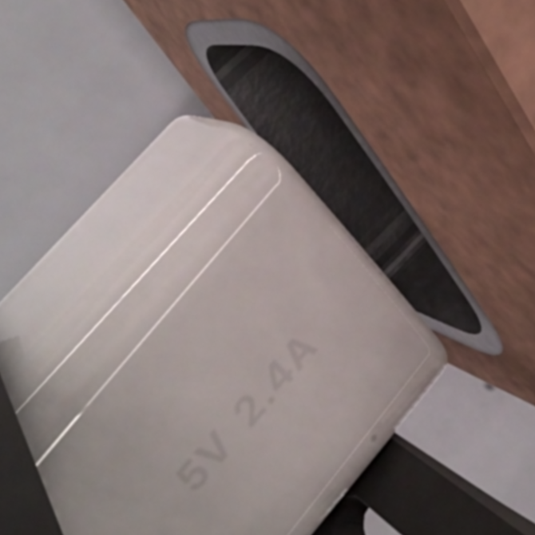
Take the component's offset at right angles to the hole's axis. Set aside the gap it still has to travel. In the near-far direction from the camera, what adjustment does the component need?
Move it nearer the camera.

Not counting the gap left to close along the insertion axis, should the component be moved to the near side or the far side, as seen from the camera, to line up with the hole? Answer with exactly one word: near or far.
near

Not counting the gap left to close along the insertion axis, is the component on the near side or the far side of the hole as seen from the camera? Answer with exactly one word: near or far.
far

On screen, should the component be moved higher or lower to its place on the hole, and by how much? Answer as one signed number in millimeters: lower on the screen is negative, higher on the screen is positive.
+2.0 mm

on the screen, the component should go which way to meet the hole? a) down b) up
b

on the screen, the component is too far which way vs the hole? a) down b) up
a

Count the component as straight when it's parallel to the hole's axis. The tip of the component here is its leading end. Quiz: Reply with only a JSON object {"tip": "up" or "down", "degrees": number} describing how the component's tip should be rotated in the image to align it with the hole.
{"tip": "down", "degrees": 4}

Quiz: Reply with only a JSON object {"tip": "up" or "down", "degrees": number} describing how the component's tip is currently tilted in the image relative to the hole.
{"tip": "up", "degrees": 4}

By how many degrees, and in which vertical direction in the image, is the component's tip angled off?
4° up
